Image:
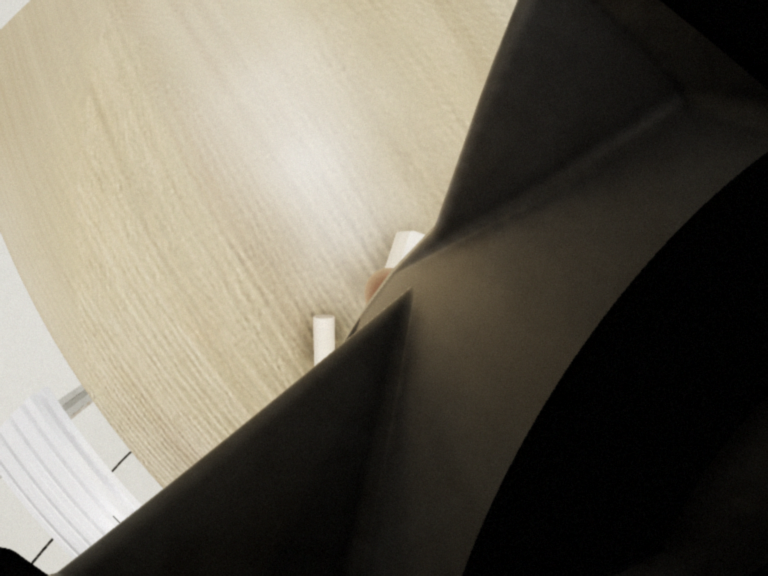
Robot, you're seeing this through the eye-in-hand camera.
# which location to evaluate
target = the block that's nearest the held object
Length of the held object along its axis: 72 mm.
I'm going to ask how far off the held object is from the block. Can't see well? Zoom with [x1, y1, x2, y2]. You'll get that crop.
[210, 100, 540, 430]
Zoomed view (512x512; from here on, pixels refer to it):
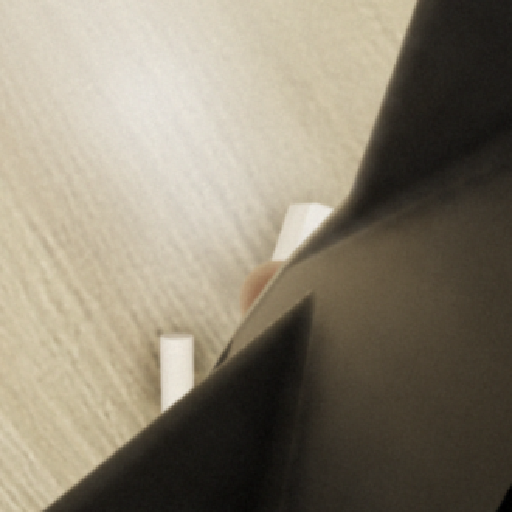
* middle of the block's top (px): (352, 280)
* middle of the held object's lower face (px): (277, 297)
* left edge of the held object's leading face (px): (238, 298)
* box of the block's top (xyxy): [272, 200, 427, 356]
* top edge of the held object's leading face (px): (277, 259)
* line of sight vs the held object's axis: 12°
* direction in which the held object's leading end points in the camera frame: [-0.14, -0.14, 0.98]
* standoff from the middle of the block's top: 0.3 mm
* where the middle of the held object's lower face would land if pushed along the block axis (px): (276, 297)

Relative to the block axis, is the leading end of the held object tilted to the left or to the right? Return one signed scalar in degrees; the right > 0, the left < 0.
1

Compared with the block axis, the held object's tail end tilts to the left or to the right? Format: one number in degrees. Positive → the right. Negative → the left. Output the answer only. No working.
-1

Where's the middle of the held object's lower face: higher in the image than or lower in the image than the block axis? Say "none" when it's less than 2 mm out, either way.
lower

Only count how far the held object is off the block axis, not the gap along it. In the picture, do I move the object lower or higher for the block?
Move it higher in the picture.
